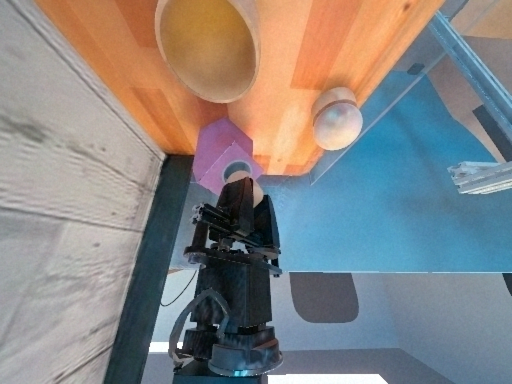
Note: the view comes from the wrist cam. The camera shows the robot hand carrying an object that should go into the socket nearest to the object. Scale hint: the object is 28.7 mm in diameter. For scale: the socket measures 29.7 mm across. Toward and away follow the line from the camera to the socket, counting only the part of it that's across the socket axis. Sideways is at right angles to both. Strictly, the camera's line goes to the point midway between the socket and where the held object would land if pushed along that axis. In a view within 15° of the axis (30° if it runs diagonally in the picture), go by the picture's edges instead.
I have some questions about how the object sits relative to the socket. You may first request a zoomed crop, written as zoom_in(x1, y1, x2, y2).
zoom_in(180, 140, 280, 240)
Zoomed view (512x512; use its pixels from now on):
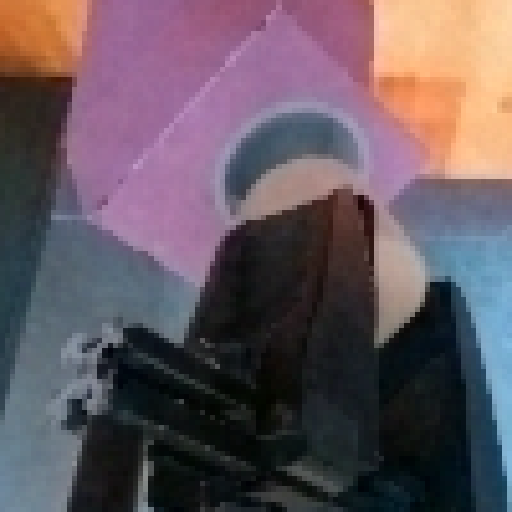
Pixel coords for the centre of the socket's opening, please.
x=295, y=178
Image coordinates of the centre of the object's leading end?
x=304, y=218
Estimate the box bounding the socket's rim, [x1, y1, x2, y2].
[224, 111, 361, 240]
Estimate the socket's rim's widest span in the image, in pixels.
144 px
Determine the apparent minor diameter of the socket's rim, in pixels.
121 px
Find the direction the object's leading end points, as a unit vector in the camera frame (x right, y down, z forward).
[-0.41, -0.56, 0.72]
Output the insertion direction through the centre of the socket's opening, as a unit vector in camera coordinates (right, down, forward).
[-0.42, -0.54, 0.73]
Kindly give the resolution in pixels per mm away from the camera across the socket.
4.1
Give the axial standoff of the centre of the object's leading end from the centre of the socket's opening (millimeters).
5 mm
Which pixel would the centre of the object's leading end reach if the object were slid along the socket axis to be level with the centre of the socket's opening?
x=296, y=206
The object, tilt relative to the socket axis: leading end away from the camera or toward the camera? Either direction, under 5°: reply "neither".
neither
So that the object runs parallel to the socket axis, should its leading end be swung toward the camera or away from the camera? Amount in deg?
Away, 1°
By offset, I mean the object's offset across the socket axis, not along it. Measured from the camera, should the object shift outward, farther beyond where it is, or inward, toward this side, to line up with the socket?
Inward
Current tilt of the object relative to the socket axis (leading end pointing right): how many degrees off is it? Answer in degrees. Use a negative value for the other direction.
1
